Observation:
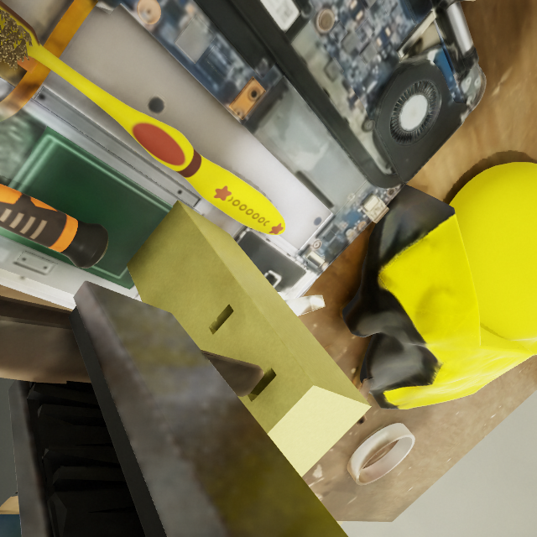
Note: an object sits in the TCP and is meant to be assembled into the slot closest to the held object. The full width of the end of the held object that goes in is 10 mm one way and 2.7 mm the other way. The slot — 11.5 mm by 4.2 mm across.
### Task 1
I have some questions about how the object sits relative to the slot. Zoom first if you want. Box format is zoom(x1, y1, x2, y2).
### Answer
zoom(200, 350, 300, 450)
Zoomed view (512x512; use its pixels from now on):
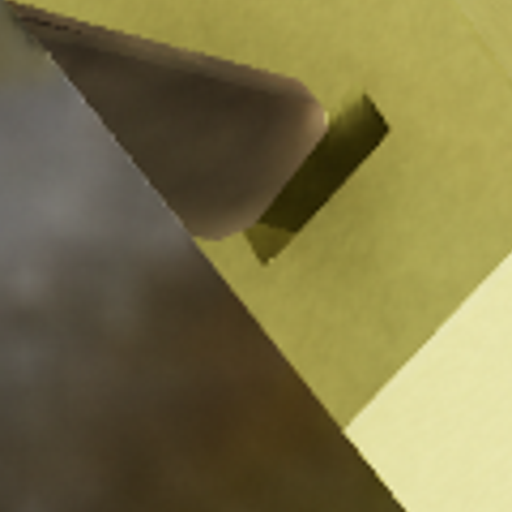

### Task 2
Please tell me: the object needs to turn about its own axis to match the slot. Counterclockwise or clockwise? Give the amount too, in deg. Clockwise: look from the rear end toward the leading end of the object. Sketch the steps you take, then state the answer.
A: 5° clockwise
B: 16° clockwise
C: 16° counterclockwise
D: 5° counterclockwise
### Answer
Across its leading end, its midline runs from [232, 225] to [327, 104]
Matched to the slot, that would run from [229, 220] to [331, 109]
So it's rolled about 5° counterclockwise
Final answer: A

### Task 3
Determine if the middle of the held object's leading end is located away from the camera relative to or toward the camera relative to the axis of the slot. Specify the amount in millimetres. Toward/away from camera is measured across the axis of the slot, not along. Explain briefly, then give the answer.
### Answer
Leading end at [280, 164], slot at [311, 174]
Gap along the axis ≈ 3.7 mm
Pushed straight in, it lands at [318, 177]
Its miss has a component of 7.9 px toward the camera
Scale that way ≈ 13.11 px/mm
Offset = 7.9 / 13.11 = 0.6 mm
Final answer: 0.6 mm toward

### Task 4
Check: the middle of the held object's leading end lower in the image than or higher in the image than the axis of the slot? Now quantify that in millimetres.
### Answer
0.0 mm

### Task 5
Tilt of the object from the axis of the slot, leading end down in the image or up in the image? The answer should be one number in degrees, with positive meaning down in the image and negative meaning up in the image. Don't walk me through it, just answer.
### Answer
-4

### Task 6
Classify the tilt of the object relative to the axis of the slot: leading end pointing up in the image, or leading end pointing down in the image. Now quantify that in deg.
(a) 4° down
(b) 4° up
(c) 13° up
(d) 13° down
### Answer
b

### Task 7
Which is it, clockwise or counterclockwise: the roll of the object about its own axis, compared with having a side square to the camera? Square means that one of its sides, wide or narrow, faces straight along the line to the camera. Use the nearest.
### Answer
Clockwise

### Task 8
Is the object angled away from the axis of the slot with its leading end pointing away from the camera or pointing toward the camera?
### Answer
Away

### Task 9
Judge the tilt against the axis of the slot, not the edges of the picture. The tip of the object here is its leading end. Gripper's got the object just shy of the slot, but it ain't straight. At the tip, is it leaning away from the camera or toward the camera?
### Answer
Away
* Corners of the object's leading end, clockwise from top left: [316, 90], [339, 117], [244, 239], [221, 211]
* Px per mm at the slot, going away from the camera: 13.1
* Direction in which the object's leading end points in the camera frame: [0.52, 0.31, 0.80]
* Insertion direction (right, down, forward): [0.59, 0.39, 0.70]
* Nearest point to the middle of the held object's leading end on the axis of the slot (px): [272, 161]
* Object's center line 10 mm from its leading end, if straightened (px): [166, 128]
